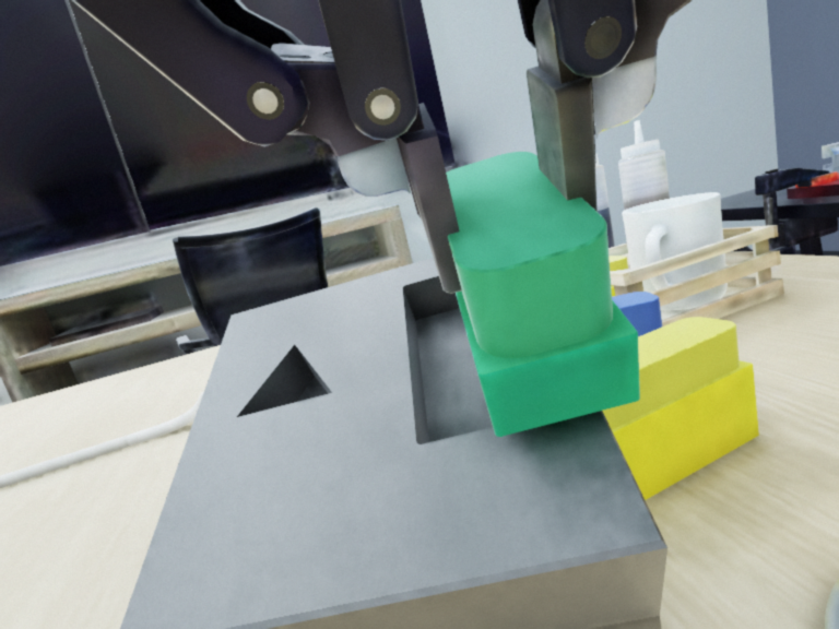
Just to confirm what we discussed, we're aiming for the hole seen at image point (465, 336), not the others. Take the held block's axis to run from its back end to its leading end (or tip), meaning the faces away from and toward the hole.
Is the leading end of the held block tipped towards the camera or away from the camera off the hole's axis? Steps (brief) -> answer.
If it were straight, the held block would be seen about 46° from end-on
It's seen about 52° from end-on
Its back end leans 52 - 46 = 6° away from the camera, so its leading end points towards the camera
=> towards
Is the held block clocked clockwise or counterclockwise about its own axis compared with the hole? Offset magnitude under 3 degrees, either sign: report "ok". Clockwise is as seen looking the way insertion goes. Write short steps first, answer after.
Across its leading end, its midline runs from (471, 349) to (586, 317)
Matched to the hole, that would run from (470, 348) to (587, 318)
So it's rolled about 2° counterclockwise
=> ok
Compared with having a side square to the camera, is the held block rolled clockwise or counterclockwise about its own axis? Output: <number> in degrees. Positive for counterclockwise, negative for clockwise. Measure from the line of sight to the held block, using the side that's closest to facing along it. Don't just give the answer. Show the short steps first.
Across its leading end, its midline runs from (471, 349) to (586, 317)
Square to the camera, that would run from (470, 343) to (589, 322)
So it's rolled about 9° counterclockwise
=> 9
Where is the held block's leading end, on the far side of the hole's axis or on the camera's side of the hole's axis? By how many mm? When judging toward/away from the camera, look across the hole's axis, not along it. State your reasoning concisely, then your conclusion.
Leading end at (528, 333), hole at (465, 336)
Gap along the axis ≈ 5.6 mm
Pushed straight in, it lands at (530, 347)
Its miss has a component of 26.1 px towards the camera
Scale that way ≈ 2.47 px/mm
Offset = 26.1 / 2.47 = 10.6 mm
=> camera's side, 10.6 mm
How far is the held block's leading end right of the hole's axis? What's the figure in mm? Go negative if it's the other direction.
17.0
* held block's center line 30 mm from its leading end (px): (508, 233)
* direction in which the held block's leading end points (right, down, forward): [0.27, 0.79, 0.54]
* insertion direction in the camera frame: [0.27, 0.73, 0.62]
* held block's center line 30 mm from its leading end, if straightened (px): (510, 240)
